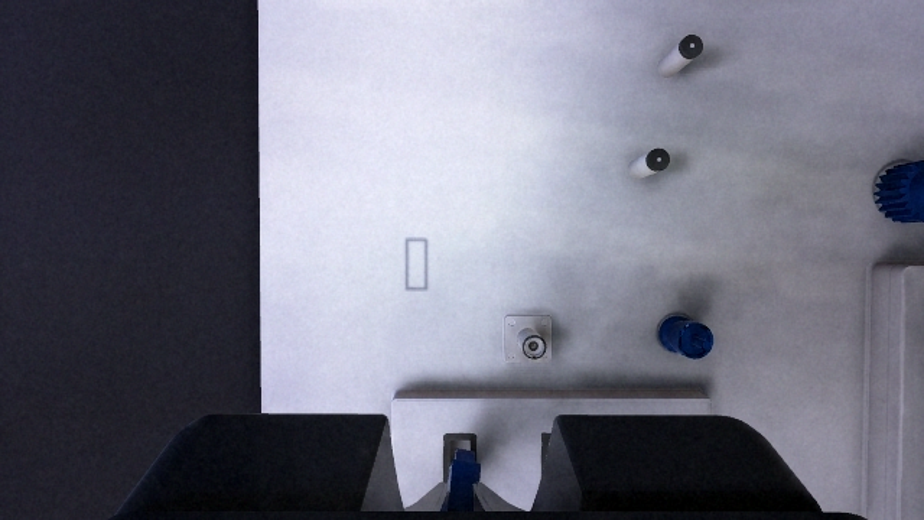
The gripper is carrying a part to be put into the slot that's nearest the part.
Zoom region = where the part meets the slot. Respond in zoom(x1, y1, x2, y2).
zoom(370, 370, 520, 520)
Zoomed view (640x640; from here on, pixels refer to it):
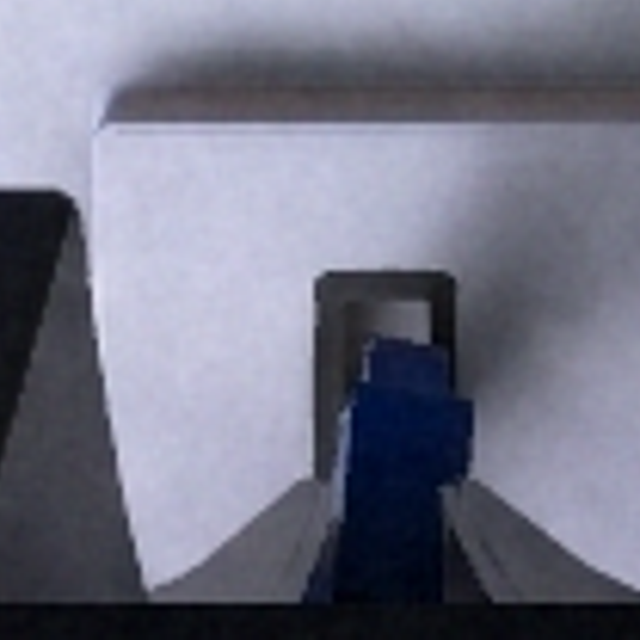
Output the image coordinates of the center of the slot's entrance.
(384, 412)
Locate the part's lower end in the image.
(388, 445)
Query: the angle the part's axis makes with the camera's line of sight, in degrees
31°
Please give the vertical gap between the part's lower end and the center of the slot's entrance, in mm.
7.1 mm
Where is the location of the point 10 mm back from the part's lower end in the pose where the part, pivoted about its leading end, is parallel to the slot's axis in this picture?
(389, 508)
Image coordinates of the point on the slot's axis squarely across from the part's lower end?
(385, 452)
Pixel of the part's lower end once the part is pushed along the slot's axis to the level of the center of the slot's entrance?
(388, 405)
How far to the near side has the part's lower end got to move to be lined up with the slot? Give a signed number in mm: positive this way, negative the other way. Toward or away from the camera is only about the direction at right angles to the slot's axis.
-0.6
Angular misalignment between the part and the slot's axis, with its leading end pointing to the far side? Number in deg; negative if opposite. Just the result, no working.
-5
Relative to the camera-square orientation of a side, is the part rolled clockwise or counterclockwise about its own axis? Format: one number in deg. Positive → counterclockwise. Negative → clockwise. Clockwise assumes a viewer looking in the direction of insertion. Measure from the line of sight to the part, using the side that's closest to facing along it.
-10
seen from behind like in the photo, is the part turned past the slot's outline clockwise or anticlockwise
clockwise
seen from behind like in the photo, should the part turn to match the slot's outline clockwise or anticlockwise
anticlockwise
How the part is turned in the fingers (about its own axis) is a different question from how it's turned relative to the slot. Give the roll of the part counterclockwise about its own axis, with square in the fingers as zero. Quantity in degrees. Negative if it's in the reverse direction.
-10
